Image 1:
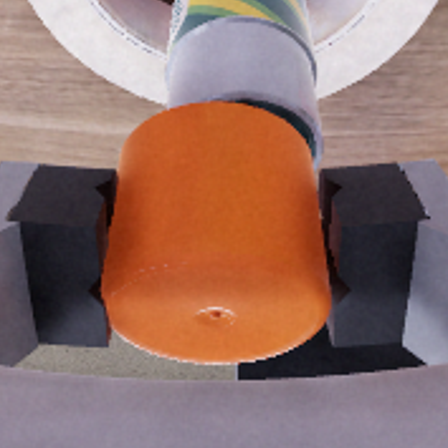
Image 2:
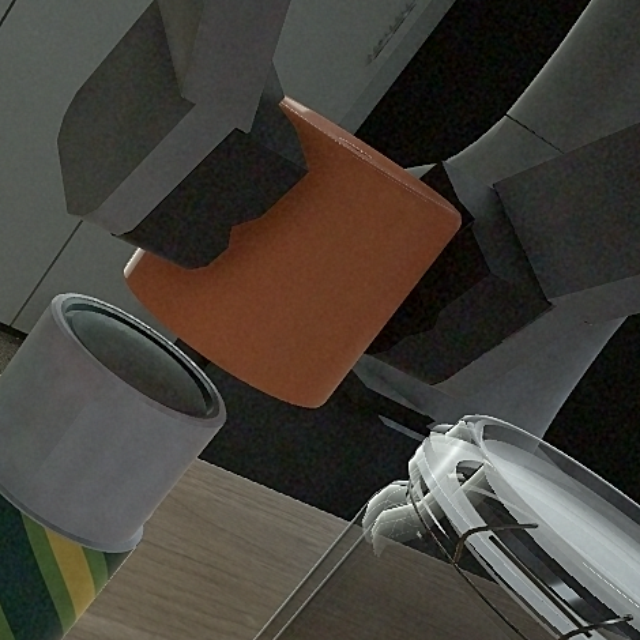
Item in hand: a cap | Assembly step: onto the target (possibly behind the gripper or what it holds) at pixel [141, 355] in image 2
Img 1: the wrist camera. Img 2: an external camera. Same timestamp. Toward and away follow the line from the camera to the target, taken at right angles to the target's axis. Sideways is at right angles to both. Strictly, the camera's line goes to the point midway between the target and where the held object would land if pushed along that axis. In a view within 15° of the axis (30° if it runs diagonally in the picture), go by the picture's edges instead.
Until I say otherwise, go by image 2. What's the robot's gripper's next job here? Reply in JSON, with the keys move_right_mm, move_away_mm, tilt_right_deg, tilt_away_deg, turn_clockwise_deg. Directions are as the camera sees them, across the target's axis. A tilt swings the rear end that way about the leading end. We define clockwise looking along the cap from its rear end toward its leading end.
{"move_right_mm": -5.9, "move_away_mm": 1.5, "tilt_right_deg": 2, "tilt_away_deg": -1, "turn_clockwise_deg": 0}
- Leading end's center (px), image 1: (215, 170)
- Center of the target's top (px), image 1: (243, 153)
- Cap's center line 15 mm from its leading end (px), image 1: (215, 256)
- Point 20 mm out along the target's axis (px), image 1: (245, 256)
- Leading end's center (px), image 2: (223, 333)
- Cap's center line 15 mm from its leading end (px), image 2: (304, 221)
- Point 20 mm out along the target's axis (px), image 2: (246, 214)
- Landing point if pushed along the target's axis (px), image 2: (180, 389)
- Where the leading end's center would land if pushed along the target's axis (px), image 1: (216, 131)
